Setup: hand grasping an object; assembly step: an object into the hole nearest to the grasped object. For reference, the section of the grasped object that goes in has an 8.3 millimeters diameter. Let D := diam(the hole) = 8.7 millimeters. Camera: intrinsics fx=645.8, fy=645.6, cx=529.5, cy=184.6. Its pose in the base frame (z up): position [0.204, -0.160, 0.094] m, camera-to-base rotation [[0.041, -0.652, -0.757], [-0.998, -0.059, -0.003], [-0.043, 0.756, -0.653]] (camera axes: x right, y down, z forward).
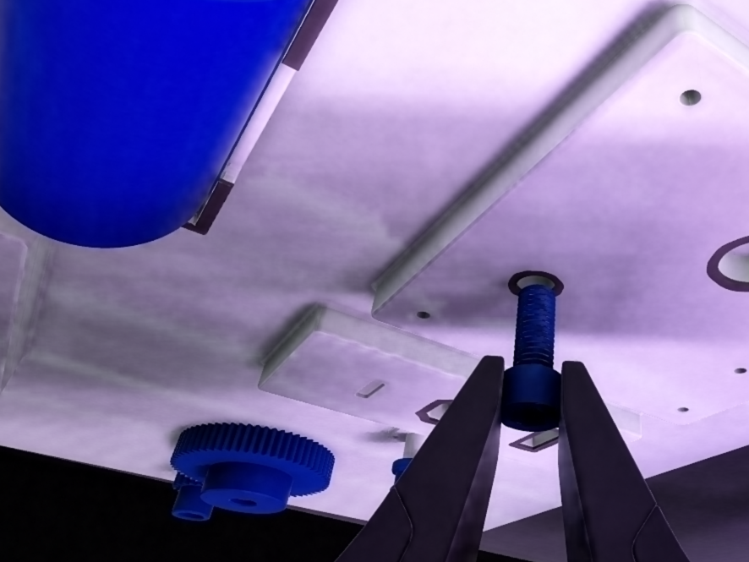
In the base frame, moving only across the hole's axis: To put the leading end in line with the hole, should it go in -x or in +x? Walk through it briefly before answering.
Move right ≈ -0.4 mm, along [0.03, -1.00, 0.00]
Move away from the camera ≈ 3.2 mm, along [-1.00, -0.03, 0.00]
x: -0.4 × 0.03 + 3.2 × -1.0 = -3.2 mm
Answer: -x

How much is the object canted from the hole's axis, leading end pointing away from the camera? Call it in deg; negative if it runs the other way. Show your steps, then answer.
Leading end at [537, 295]
20 mm back along its center line: [532, 378]
If it were straight, that would be at [533, 381]
The difference has a component of 2.8 px towards the camera
At about 2.12 px/mm, that's 2.8 / 2.12 = 1.3 mm
Its tail end leans asin(1.3 / 20) = 4° that way, so its leading end points away from the camera
Answer: 4

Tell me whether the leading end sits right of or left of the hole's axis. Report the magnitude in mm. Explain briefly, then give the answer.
Leading end at [537, 295], hole at [535, 286]
Gap along the axis ≈ 4.3 mm
Pushed straight in, it lands at [537, 278]
Its miss has a component of 1.9 px right
Scale that way ≈ 4.4 px/mm
Offset = 1.9 / 4.4 = 0.4 mm
Answer: 0.4 mm right

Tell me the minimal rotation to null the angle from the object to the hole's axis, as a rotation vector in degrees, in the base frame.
[1, -4, 0]

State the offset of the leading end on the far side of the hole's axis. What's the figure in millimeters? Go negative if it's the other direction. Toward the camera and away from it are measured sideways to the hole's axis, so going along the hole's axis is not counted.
-3.2

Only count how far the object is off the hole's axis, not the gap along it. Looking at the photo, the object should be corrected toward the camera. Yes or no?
No

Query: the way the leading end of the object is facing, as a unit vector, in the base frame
[-0.07, -0.02, -1.00]
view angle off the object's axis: 55°
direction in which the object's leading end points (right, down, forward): [0.06, -0.71, 0.70]
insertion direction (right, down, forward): [0.04, -0.76, 0.65]
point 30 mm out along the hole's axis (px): [530, 415]
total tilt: 4°
